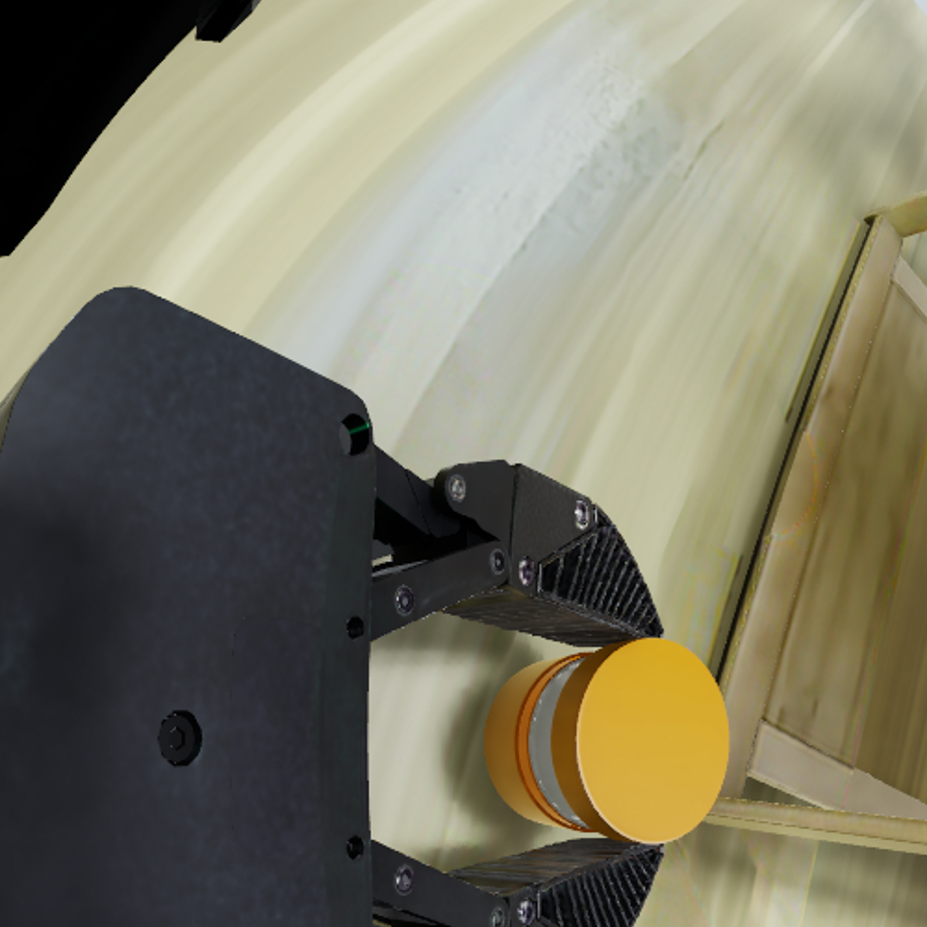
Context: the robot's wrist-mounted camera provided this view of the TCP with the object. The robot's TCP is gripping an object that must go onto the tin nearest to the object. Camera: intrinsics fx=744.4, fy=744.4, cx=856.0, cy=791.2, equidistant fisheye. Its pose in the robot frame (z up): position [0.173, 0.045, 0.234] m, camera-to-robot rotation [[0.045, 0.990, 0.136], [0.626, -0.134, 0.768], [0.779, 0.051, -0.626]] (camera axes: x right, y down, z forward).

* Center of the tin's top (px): (606, 742)
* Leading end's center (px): (632, 741)
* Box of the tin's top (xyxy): [527, 653, 676, 831]
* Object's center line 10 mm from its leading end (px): (657, 740)
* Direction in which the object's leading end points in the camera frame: [-0.84, -0.03, 0.55]
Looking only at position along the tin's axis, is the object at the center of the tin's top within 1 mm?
No
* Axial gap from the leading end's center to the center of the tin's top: 16.5 mm
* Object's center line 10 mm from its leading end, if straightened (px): (654, 741)
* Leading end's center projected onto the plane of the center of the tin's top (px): (600, 741)
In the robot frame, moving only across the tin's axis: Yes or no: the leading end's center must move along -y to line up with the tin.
No
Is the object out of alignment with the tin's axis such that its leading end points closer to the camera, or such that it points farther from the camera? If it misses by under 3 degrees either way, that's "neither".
Closer
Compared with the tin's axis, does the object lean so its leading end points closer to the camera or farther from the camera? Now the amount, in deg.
5.6 degrees closer
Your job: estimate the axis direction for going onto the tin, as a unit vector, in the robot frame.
[0.00, 0.00, -1.00]
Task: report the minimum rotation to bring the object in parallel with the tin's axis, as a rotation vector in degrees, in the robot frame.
[6, 0, 0]
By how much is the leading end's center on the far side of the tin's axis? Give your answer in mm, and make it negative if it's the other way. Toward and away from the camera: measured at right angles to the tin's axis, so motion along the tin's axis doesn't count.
-2.1
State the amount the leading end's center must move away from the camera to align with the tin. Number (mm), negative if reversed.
2.1
